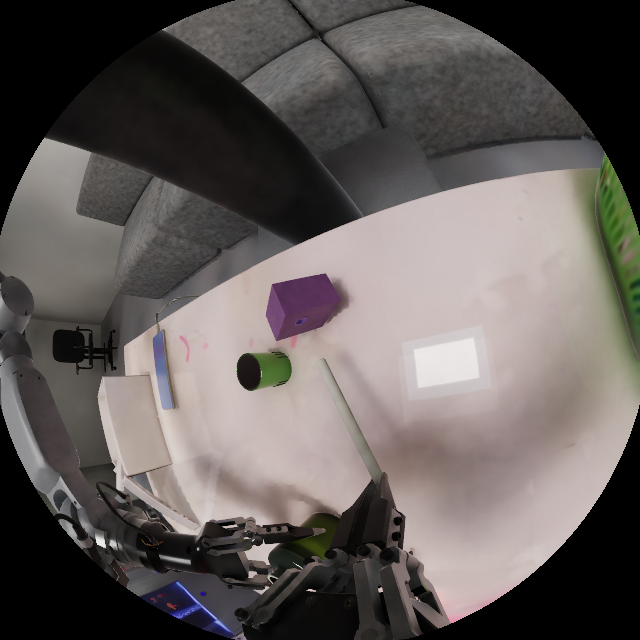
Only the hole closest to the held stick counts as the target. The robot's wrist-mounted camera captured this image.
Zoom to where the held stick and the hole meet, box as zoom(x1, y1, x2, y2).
zoom(250, 300, 360, 410)
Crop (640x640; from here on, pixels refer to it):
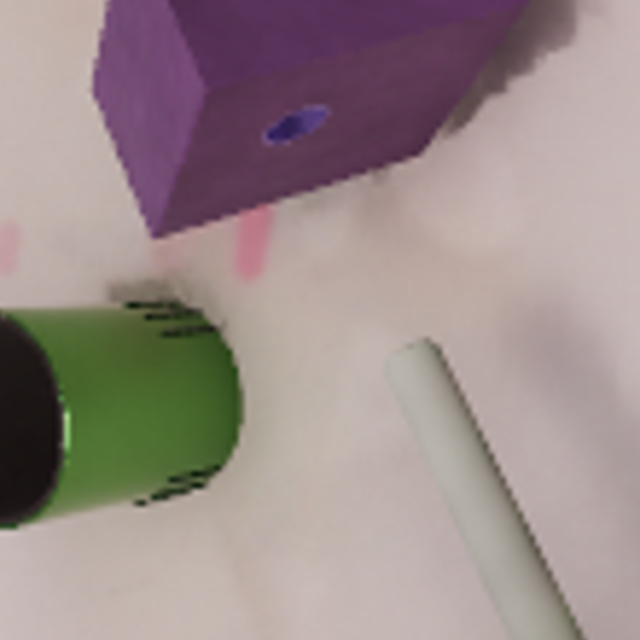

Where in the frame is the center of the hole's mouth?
[295, 125]

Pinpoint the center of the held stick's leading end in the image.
[409, 354]

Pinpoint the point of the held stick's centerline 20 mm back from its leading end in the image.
[475, 491]

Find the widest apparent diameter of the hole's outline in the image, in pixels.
66

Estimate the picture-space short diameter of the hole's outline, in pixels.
23

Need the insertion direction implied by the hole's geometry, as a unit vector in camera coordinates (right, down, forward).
[-0.42, -0.85, 0.32]

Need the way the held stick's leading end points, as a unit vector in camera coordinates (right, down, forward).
[-0.40, -0.77, 0.49]

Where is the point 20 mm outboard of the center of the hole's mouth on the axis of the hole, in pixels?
[357, 257]

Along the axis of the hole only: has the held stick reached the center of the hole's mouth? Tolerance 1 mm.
No

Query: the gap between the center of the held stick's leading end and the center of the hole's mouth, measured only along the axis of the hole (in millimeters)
34.2

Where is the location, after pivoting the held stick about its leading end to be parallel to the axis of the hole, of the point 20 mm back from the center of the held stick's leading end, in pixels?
[476, 495]

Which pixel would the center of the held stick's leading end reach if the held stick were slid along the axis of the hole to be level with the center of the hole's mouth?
[302, 127]

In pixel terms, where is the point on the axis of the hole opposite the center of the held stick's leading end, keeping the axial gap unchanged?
[403, 355]

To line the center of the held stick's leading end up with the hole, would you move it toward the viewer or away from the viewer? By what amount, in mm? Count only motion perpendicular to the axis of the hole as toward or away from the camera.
Unclear from this view: probably between 10.0 mm toward and 0.0 mm. A closer look or another angle would help.

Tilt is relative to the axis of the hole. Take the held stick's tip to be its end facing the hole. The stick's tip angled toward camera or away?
away

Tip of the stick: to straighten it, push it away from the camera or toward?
Toward
